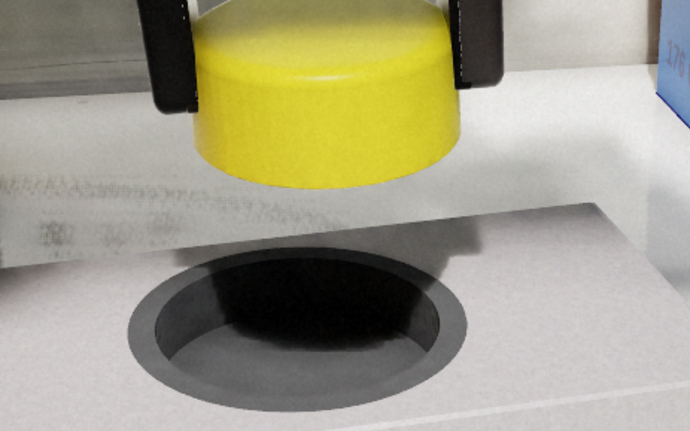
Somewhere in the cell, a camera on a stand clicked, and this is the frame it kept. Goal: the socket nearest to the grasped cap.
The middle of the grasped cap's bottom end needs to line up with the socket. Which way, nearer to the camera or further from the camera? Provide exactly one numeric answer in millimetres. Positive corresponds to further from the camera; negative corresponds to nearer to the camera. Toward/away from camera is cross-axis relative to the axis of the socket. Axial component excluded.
-4
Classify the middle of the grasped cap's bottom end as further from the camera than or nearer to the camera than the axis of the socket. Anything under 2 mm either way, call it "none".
further
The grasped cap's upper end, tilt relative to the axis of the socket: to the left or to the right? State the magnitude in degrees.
1° left
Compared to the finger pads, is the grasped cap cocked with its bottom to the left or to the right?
left
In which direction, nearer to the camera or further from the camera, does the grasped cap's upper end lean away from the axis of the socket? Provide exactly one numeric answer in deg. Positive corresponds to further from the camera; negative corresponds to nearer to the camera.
-2
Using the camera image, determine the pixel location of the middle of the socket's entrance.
(297, 321)
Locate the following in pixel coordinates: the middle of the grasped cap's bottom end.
(326, 131)
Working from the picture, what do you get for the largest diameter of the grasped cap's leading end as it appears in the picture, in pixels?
268
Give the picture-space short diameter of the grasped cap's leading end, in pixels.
109
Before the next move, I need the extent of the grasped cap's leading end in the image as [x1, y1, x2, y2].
[193, 80, 461, 190]
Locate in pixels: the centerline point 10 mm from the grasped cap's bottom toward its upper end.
(324, 68)
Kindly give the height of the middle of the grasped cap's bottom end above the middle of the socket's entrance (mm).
30
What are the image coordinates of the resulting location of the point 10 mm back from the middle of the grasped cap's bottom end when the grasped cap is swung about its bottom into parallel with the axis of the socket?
(325, 67)
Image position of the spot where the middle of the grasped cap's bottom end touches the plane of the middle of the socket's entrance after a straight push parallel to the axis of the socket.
(329, 308)
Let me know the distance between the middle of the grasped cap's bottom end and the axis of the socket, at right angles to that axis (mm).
7
